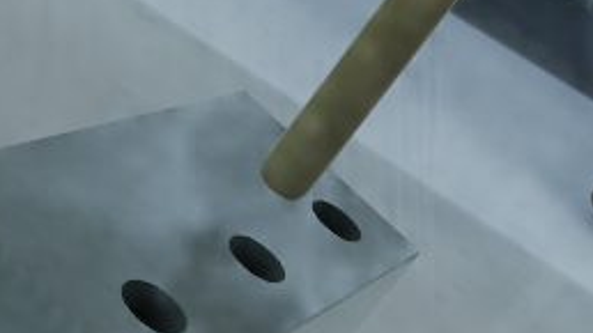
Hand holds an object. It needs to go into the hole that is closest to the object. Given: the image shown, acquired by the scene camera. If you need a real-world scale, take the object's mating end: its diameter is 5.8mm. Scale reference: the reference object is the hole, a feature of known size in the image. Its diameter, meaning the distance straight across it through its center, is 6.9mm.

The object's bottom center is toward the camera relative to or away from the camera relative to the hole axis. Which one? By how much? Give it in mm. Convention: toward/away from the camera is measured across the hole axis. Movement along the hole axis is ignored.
Away, 4 mm

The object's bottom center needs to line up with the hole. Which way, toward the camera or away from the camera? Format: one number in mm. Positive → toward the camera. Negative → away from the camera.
+4

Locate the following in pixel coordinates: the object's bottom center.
(278, 187)

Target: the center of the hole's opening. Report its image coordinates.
(257, 258)

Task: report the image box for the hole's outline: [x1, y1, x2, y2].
[228, 235, 285, 282]

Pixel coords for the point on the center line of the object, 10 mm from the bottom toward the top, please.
(333, 115)

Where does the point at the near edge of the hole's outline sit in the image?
(248, 270)

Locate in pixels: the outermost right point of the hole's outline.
(284, 280)

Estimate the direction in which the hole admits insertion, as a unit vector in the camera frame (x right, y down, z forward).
[-0.56, 0.76, 0.32]

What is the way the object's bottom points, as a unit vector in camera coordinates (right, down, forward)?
[-0.56, 0.77, 0.31]

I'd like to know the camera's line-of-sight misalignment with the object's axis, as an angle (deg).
67°

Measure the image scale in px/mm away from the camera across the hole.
4.2

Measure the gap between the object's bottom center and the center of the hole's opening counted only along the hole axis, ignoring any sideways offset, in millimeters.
6 mm

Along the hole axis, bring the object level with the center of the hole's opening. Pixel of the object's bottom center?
(246, 228)

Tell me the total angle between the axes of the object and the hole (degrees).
0°
